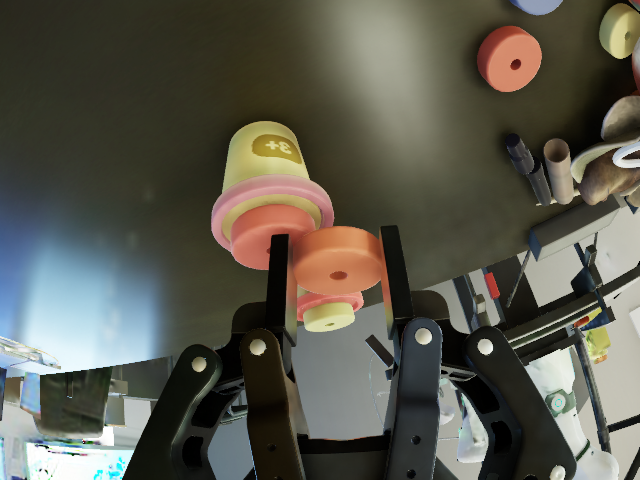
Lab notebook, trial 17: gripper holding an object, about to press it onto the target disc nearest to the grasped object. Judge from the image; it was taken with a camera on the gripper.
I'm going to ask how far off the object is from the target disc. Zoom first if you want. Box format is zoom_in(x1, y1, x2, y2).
zoom_in(130, 0, 500, 370)
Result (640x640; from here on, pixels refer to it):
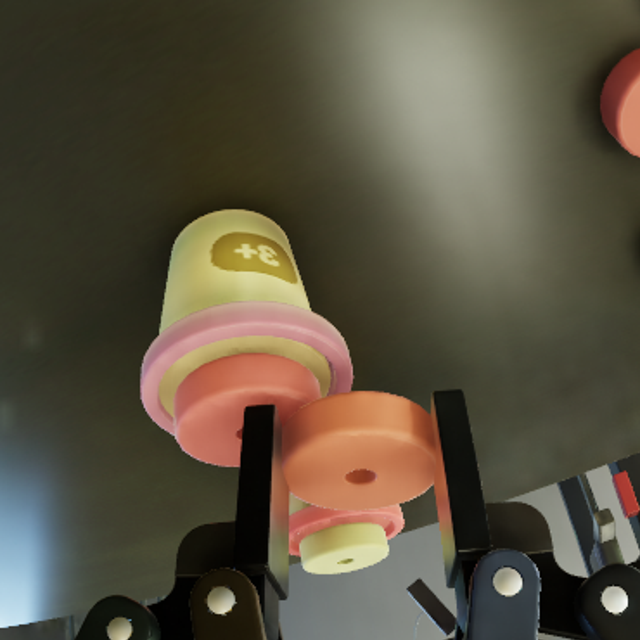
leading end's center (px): [358, 436]
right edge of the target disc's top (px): [326, 421]
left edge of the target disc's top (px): [177, 446]
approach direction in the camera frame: [-0.17, -0.84, 0.51]
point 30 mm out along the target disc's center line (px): [265, 552]
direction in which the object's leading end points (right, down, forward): [-0.01, -0.82, 0.58]
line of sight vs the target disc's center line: 60°
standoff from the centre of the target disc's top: 6.0 mm
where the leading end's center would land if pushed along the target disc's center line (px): [353, 415]
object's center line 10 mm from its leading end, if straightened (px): [367, 474]
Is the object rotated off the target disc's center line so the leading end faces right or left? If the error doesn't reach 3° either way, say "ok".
right
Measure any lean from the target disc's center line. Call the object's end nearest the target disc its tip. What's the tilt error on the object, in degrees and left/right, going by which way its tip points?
9° right
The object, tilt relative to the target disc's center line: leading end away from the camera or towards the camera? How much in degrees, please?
5° away
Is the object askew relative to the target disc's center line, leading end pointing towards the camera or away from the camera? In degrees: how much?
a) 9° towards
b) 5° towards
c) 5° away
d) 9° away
c
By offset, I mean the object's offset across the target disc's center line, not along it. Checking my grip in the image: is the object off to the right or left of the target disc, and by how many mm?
Right, 25.2 mm
